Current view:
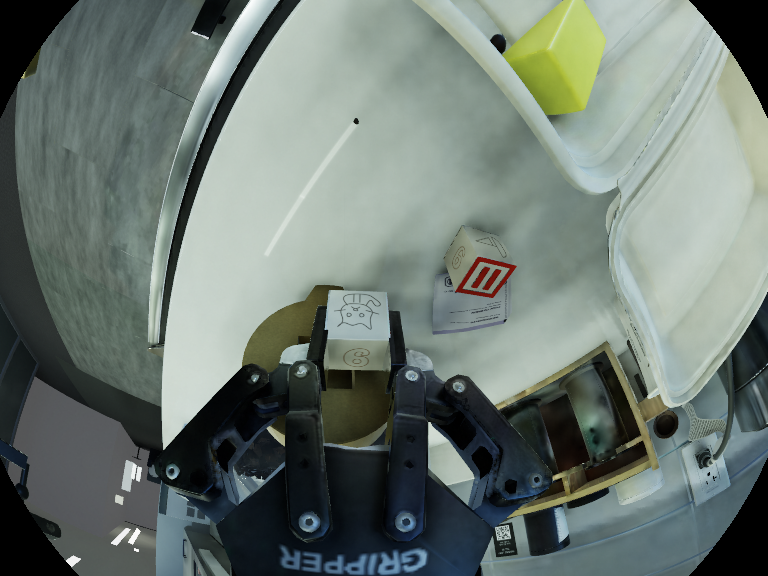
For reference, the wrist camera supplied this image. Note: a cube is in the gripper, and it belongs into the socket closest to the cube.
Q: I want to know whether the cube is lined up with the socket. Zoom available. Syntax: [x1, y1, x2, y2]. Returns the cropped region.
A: [240, 260, 440, 460]
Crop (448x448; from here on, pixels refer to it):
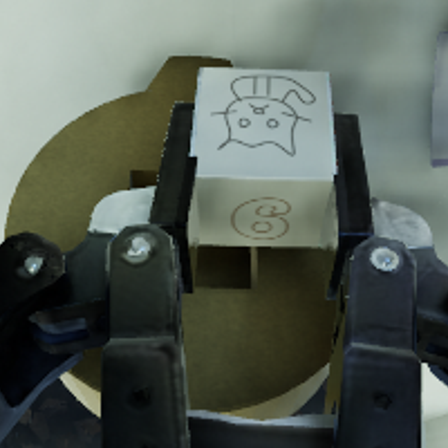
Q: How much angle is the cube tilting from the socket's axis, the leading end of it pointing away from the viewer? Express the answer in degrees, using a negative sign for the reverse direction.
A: 1
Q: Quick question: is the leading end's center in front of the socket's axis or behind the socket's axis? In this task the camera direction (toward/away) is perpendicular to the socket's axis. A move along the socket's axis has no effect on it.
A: behind
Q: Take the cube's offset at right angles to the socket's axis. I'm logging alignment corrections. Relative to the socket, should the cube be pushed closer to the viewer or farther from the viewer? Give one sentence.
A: It should be pushed closer to the viewer.
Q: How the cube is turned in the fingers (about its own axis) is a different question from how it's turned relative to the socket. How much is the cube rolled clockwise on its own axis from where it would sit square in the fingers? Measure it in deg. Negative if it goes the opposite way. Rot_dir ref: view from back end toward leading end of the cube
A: -1
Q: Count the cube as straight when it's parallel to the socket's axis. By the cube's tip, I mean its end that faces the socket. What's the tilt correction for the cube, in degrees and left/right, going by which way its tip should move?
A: 4° left
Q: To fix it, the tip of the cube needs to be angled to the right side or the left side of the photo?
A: It needs to be angled to the left side.
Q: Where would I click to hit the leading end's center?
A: [259, 194]
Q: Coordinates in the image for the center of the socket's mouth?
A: [190, 227]
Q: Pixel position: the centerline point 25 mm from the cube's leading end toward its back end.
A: [262, 132]
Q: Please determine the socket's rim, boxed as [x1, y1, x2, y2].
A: [119, 169, 257, 289]
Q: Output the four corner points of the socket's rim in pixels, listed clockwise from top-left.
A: [130, 169], [254, 175], [257, 289], [119, 283]
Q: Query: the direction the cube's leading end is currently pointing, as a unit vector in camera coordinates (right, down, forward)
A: [-0.10, 0.69, 0.72]
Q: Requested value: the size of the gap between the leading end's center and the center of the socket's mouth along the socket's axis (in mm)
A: 11 mm
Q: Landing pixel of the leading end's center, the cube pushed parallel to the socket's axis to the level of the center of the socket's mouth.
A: [256, 215]
